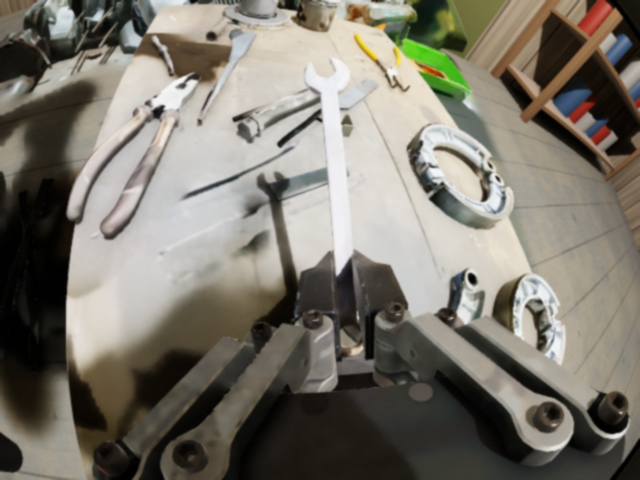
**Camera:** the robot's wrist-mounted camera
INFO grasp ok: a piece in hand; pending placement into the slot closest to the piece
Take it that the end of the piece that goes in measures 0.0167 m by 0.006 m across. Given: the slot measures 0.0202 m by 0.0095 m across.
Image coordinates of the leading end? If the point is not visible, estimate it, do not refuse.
[348, 354]
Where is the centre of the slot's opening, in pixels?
[348, 356]
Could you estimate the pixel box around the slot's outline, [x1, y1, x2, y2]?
[325, 351, 372, 362]
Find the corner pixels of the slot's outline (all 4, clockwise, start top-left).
[326, 355], [369, 351], [372, 357], [325, 362]
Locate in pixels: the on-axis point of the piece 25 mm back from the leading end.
[345, 300]
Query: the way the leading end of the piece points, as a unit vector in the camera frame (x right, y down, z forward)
[0.06, 1.00, -0.07]
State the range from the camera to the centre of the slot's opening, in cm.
13.2 cm
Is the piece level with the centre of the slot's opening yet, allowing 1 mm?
yes
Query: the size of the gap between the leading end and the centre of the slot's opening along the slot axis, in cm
0.03
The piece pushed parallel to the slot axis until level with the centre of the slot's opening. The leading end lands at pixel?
[348, 355]
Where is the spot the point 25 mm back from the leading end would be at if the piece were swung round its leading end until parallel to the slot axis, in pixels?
[344, 300]
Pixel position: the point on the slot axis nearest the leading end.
[348, 356]
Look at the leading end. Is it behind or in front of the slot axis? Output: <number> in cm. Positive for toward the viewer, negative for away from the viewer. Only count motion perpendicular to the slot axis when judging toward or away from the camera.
-0.19
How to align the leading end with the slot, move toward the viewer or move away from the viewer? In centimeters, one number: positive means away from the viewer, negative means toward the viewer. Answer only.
-0.19
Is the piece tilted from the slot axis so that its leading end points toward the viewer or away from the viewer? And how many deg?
1° away
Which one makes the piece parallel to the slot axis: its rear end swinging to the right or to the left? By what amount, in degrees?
1° left
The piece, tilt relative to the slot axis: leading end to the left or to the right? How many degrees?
1° left
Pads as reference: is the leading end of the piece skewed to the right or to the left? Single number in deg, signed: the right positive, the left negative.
0
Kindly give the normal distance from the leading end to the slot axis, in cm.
0.19
